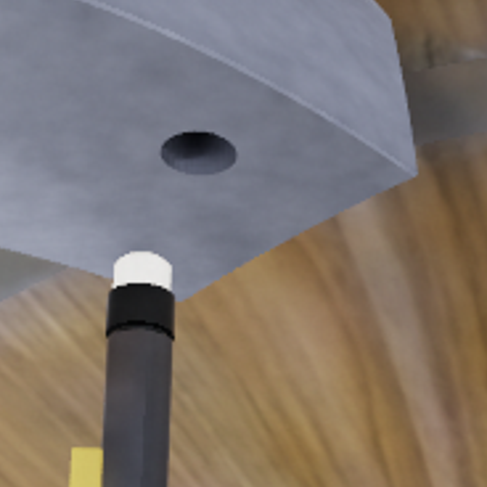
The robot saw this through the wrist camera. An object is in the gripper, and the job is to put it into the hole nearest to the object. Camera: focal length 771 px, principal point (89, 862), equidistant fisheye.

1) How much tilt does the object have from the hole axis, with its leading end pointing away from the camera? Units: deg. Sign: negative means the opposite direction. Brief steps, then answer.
Leading end at (142, 262)
20 mm back along its center line: (136, 417)
If it were straight, that would be at (135, 416)
The difference has a component of 1.1 px away from the camera
At about 3.35 px/mm, that's 1.1 / 3.35 = 0.3 mm
Its back end leans asin(0.3 / 20) = 1° that way, so its leading end points toward the camera
Final answer: -1
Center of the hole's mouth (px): (198, 154)
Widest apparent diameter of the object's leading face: 56 px
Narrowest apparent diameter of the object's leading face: 27 px
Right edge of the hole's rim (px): (237, 157)
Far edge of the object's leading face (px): (143, 275)
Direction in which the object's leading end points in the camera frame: [0.05, -0.97, -0.22]
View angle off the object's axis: 58 degrees
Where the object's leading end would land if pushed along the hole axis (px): (147, 150)
